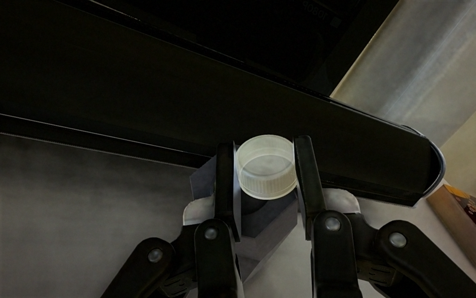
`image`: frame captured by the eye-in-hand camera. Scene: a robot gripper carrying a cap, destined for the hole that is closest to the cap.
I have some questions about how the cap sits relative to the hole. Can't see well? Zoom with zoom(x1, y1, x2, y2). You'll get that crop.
zoom(170, 60, 360, 250)
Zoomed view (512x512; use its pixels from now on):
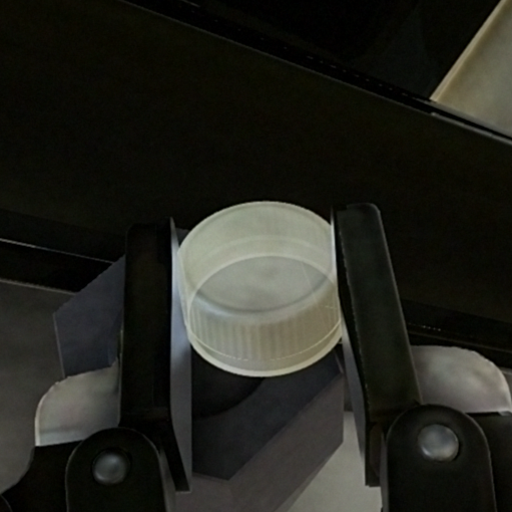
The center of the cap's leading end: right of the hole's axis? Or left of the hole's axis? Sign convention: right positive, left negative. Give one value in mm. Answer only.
+12.9
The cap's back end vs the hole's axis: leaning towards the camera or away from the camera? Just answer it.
away
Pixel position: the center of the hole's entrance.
(191, 340)
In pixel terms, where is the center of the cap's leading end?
(264, 311)
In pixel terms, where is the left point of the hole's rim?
(108, 356)
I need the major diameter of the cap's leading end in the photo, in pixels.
165
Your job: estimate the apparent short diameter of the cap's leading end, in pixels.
123
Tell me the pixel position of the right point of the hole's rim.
(274, 325)
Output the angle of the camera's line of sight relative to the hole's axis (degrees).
30.5
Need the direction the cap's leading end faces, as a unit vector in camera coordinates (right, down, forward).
[0.14, 0.71, 0.69]
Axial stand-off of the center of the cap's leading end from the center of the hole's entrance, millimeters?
5.9 mm
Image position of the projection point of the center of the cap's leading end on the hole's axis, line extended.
(186, 323)
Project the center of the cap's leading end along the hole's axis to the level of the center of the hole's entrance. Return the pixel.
(267, 329)
